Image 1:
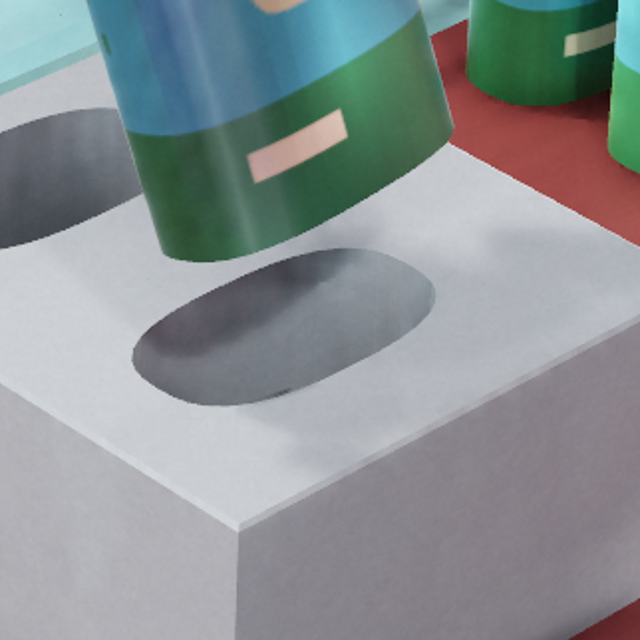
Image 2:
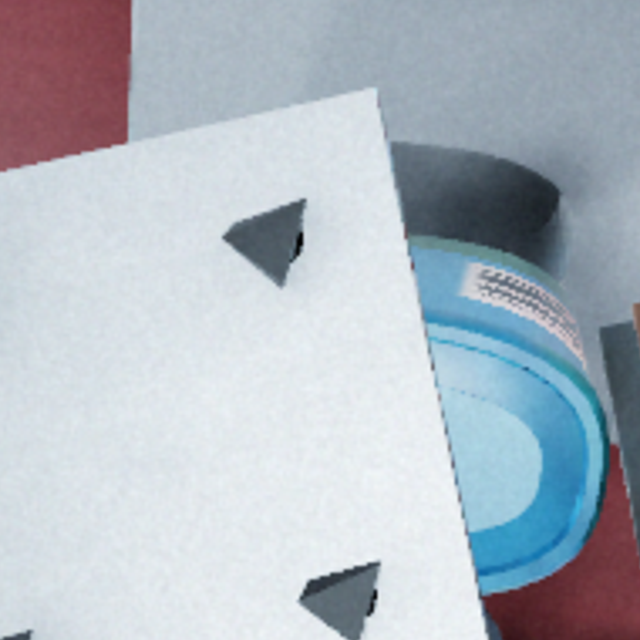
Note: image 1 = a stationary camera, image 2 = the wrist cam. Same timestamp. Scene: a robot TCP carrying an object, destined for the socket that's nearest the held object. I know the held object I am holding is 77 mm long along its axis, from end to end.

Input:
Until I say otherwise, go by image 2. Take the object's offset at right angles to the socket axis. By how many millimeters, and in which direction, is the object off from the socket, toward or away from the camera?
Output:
2.7 mm away from the camera
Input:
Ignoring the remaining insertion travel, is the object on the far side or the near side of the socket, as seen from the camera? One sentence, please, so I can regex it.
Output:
It is on the far side.
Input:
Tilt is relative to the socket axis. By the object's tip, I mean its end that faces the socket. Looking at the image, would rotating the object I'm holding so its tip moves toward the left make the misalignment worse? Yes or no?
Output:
No
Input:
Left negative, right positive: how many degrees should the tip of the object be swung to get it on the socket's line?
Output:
-3°
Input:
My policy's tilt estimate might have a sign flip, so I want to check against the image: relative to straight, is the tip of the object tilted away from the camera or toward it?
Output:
The tip is tilted away from the camera.
